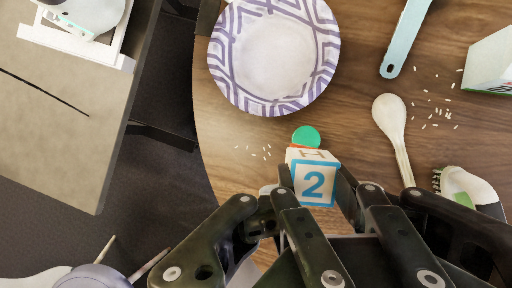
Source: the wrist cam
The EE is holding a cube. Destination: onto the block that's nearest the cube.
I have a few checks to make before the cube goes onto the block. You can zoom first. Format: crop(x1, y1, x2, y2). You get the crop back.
crop(240, 130, 340, 230)
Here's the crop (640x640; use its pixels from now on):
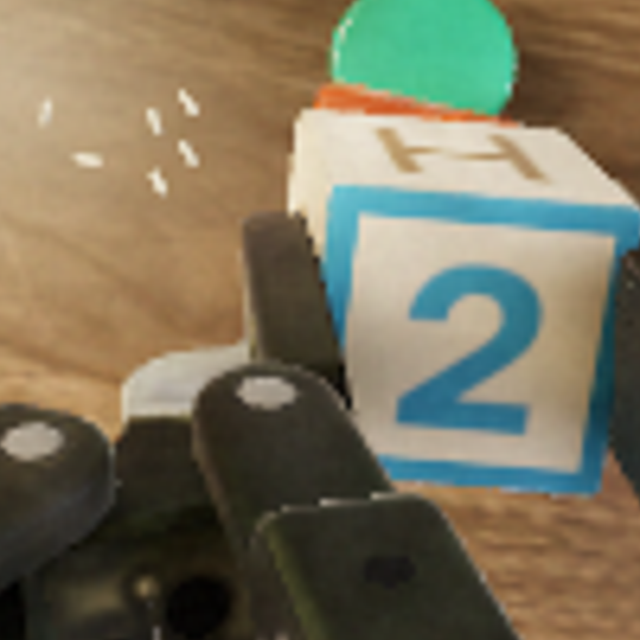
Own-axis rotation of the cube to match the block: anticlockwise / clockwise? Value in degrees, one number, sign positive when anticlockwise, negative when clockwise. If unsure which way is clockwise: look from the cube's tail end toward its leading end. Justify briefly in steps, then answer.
Across its leading end, its midline runs from (283, 233) to (545, 254)
Matched to the block, that would run from (286, 217) to (541, 271)
So it's rolled about 8° anticlockwise
Answer: -8
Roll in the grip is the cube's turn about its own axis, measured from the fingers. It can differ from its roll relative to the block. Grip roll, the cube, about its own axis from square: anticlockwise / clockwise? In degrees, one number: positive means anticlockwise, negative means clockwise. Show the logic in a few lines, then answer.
Across its leading end, its midline runs from (283, 233) to (545, 254)
Square in the fingers, that would run from (282, 248) to (546, 239)
So it's rolled about 7° clockwise
Answer: -7
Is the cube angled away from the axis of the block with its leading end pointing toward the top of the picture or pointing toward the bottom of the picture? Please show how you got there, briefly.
Leading end at (414, 244)
30 mm back along its center line: (468, 344)
If it were straight, that would be at (424, 280)
The difference has a component of 64.3 px toward the bottom of the picture
At about 10.26 px/mm, that's 64.3 / 10.26 = 6.3 mm
Its tail end leans asin(6.3 / 30) = 12° that way, so its leading end points toward the top of the picture
Answer: up
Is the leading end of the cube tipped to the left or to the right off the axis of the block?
left
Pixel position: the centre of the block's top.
(410, 229)
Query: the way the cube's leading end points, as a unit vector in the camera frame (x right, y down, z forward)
[0.02, -0.23, 0.97]
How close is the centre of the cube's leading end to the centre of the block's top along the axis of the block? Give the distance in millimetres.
Hard to tell when looking along the axis: roughly 0 to 18 mm. A side view would help.
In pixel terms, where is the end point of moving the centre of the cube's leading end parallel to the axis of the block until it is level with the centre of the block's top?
(411, 234)
